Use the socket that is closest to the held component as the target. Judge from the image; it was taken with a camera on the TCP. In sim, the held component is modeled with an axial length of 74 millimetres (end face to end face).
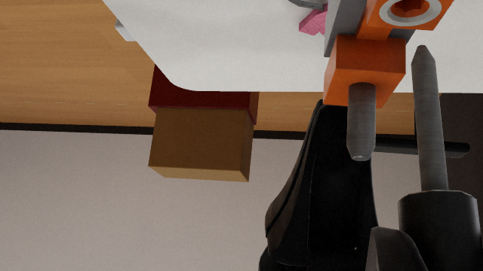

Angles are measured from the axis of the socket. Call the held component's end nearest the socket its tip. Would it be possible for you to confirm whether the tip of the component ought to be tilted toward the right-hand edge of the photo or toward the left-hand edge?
It ought to be tilted toward the right-hand edge.
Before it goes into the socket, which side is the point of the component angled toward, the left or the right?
It's angled toward the left.
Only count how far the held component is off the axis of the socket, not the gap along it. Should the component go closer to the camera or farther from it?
Closer
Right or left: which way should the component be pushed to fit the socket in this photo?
It should be pushed to the left.
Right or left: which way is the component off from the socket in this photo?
It's off to the right.
